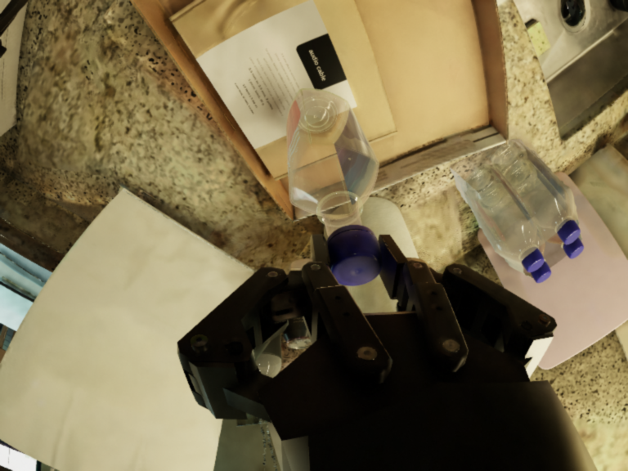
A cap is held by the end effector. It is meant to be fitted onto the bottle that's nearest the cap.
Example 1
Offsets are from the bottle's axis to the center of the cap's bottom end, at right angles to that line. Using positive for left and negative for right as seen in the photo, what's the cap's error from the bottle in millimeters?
-2.2 mm

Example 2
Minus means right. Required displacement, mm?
2.2 mm

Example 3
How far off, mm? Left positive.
-2.2 mm

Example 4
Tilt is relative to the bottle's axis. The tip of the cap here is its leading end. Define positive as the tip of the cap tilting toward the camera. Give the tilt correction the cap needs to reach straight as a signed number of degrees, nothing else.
4

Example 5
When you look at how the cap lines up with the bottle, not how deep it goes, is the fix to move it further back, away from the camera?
Yes

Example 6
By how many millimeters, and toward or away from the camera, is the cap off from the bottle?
4.9 mm toward the camera.

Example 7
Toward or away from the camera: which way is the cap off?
Toward the camera
